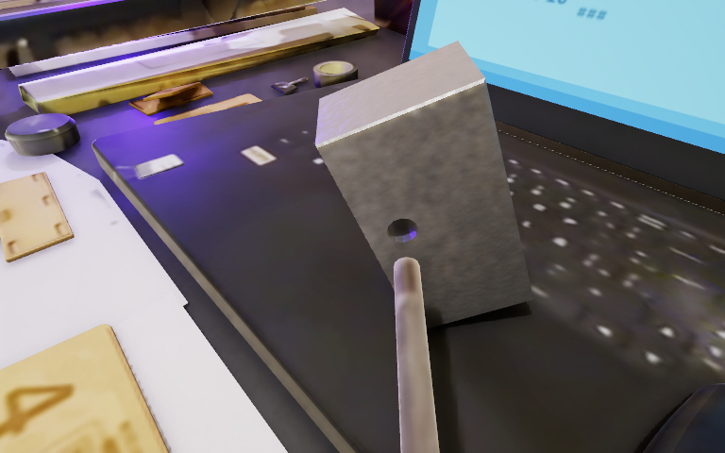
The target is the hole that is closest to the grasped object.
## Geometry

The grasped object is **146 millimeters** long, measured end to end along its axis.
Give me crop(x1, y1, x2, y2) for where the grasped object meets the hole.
crop(330, 200, 500, 370)
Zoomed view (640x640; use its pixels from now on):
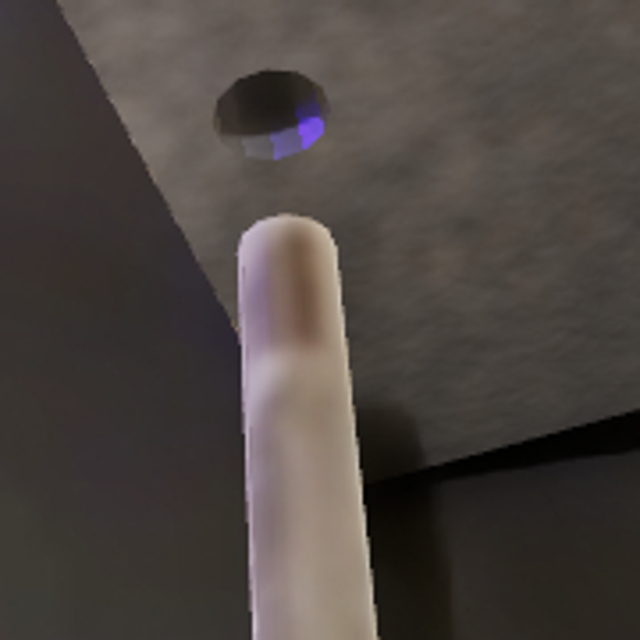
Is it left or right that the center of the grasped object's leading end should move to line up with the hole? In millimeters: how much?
right, 0.7 mm
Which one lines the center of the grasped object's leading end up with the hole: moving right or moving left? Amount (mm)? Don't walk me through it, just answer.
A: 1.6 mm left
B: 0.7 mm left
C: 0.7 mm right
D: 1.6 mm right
C
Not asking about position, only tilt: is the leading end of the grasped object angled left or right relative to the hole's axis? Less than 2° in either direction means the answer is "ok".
right
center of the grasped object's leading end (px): [286, 249]
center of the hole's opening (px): [271, 115]
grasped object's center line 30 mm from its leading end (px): [309, 569]
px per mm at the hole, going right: 11.1
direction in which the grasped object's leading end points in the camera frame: [0.03, -0.64, 0.76]
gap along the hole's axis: 16.8 mm
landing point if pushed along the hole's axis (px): [263, 116]
